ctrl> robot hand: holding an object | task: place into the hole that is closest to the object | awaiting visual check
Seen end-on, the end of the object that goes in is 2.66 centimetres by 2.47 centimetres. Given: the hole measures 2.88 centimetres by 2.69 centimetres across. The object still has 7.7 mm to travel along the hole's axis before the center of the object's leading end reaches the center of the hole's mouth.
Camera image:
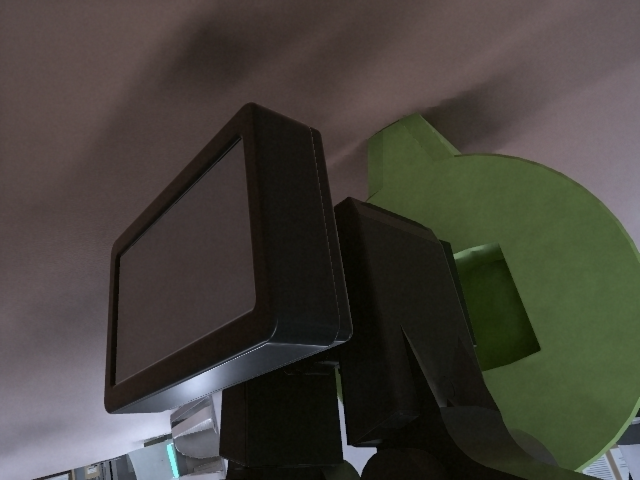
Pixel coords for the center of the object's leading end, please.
(414, 311)

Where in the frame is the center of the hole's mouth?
(457, 314)

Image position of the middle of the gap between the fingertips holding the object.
(326, 255)

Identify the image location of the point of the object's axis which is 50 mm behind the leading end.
(219, 282)

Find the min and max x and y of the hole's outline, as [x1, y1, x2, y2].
[386, 237, 543, 389]

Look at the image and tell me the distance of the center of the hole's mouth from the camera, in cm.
12.1 cm

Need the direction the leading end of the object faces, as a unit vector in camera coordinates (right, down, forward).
[0.76, 0.18, 0.63]

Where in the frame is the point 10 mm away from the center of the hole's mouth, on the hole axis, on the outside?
(442, 313)

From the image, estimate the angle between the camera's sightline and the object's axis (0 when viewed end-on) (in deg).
39.1°

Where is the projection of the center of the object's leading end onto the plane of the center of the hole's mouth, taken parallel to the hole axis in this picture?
(427, 312)

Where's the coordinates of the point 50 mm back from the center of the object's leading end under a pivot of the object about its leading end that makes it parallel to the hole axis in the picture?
(280, 302)

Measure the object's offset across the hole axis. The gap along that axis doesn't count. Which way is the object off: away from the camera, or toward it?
away

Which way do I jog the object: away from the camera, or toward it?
toward

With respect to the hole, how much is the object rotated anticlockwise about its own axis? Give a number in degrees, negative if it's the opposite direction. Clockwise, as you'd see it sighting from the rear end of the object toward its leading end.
-1.8

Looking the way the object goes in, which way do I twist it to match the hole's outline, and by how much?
Counterclockwise, 1.8°

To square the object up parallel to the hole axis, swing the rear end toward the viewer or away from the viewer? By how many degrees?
Toward, 16.9°

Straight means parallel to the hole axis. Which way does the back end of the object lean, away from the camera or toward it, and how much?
Away from the camera, 16.9 degrees.

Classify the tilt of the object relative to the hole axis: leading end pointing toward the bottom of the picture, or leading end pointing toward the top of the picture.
Down

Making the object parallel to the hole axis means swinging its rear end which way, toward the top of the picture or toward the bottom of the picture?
Down

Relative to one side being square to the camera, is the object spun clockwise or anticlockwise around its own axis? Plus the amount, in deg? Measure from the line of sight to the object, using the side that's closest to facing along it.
Anticlockwise, 24.0°
